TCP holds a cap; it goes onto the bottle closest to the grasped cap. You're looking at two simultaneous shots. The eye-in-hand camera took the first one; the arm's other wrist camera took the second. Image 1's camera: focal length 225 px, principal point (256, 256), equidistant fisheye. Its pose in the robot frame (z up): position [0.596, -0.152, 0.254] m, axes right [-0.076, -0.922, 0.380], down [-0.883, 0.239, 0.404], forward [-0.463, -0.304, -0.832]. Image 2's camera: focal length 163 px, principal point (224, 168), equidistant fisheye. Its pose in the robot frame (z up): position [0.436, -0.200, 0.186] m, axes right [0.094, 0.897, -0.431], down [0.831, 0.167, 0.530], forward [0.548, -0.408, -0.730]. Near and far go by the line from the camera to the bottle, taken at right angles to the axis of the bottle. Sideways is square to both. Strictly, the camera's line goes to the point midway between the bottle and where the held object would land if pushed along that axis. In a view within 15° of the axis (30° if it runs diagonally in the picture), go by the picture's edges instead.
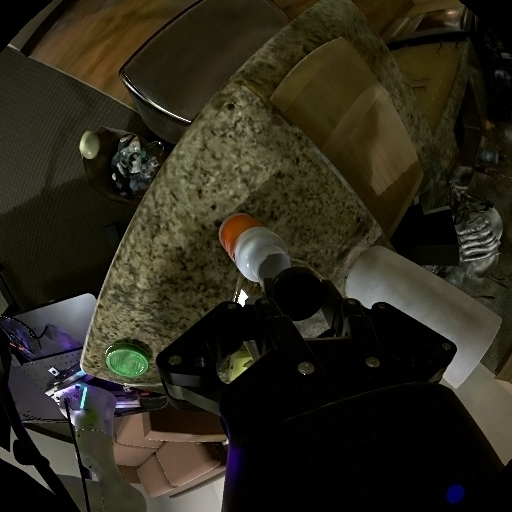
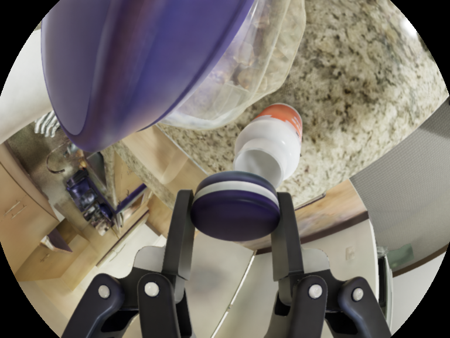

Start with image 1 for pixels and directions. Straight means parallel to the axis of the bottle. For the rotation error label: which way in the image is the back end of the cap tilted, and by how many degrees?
Left, 10°
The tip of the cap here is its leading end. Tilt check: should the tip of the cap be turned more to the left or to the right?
left
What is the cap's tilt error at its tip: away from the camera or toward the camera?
The tip is off by 19° away from the camera.
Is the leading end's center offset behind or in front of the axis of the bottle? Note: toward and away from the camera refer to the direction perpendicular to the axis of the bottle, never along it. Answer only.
Behind
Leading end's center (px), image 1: (295, 290)
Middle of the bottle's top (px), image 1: (275, 269)
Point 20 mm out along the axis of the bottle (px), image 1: (286, 280)
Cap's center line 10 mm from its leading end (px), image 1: (297, 296)
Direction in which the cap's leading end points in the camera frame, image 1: [-0.03, -0.31, 0.95]
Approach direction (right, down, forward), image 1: [-0.38, -0.40, 0.83]
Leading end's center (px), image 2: (236, 199)
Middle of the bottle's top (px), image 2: (257, 171)
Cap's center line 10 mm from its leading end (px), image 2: (235, 217)
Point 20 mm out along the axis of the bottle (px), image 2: (246, 191)
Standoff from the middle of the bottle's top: 30.3 mm
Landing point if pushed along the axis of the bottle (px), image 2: (254, 167)
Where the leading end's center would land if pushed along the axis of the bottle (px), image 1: (277, 272)
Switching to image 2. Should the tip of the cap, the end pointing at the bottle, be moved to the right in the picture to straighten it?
Yes
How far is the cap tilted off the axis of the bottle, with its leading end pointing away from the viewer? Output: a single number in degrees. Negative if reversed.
-2
